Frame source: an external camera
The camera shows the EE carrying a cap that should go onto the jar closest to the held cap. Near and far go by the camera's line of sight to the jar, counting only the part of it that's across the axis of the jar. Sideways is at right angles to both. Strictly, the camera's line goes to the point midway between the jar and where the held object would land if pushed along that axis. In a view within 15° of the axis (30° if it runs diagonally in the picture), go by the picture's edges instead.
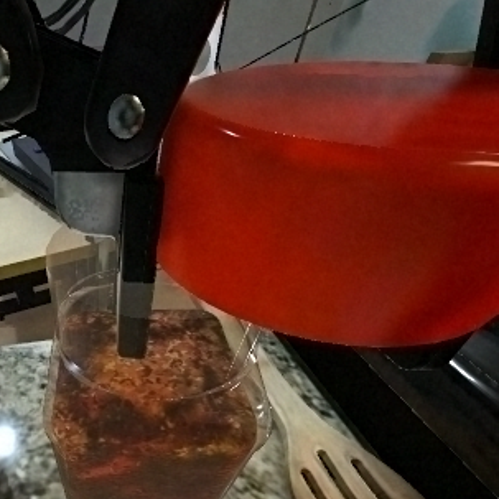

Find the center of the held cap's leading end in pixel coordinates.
(299, 240)
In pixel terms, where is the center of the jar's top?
(160, 243)
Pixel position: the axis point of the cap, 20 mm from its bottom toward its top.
(364, 109)
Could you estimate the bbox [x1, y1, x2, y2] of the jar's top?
[45, 196, 290, 320]
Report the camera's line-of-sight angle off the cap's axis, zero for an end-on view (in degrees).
65 degrees
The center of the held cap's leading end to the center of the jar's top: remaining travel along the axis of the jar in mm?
3.3 mm
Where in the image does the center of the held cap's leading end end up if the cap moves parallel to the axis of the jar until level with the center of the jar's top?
(291, 256)
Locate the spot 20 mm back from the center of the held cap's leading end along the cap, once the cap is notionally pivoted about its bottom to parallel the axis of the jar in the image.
(360, 109)
